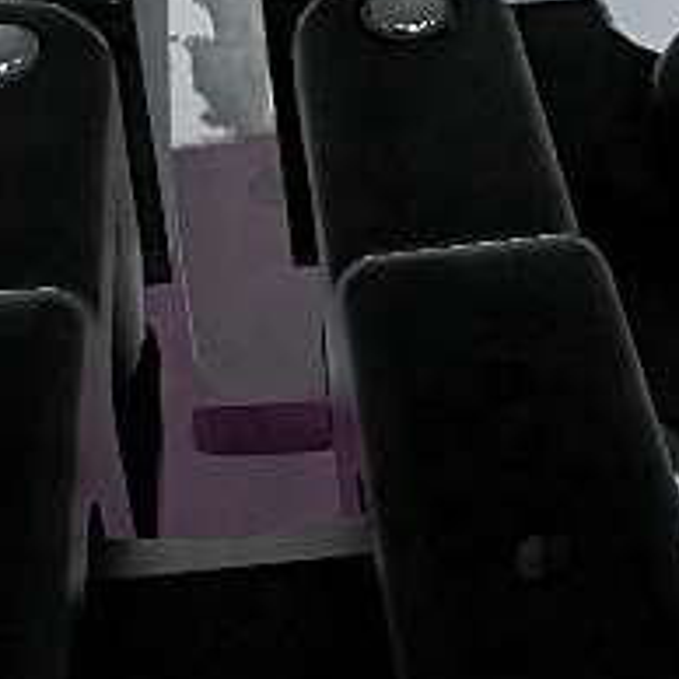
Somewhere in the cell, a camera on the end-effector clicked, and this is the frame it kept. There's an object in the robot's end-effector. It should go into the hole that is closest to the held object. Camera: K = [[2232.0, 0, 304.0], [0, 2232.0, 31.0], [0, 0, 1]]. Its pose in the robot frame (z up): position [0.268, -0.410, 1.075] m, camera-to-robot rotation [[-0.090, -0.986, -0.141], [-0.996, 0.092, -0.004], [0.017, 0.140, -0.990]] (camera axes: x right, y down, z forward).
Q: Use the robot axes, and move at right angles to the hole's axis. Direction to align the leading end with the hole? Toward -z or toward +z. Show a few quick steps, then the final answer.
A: Move to the right ≈ 0.1 mm, along [0.02, -1.00, -0.03]
Move further from the camera ≈ 2.2 mm, along [0.49, 0.04, -0.87]
z: 0.1 × -0.03 + 2.2 × -0.87 = -1.9 mm
Answer: -z

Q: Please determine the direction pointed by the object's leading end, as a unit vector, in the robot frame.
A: [-0.86, 0.00, -0.51]

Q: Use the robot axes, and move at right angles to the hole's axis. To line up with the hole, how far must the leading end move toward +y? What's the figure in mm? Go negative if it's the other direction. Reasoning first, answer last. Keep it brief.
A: Move to the right ≈ 0.1 mm, along [0.02, -1.00, -0.03]
Move further from the camera ≈ 2.2 mm, along [0.49, 0.04, -0.87]
y: 0.1 × -1.0 + 2.2 × 0.04 = 0.0 mm
Answer: 0.0

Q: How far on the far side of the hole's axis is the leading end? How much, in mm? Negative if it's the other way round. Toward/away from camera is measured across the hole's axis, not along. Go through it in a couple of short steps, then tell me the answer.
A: Leading end at [272, 393], hole at [277, 428]
Gap along the axis ≈ 6.8 mm
Pushed straight in, it lands at [278, 447]
Its miss has a component of 18.4 px nearer to the camera
Scale that way ≈ 8.51 px/mm
Offset = 18.4 / 8.51 = 2.2 mm
Answer: -2.2

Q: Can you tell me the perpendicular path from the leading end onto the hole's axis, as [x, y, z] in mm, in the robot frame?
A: [1.1, 0.0, -1.9]

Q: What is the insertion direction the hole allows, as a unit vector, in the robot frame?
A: [-0.87, 0.00, -0.49]
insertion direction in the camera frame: [0.07, 0.79, 0.61]
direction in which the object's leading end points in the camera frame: [0.07, 0.78, 0.62]
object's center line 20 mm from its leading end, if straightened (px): [252, 221]
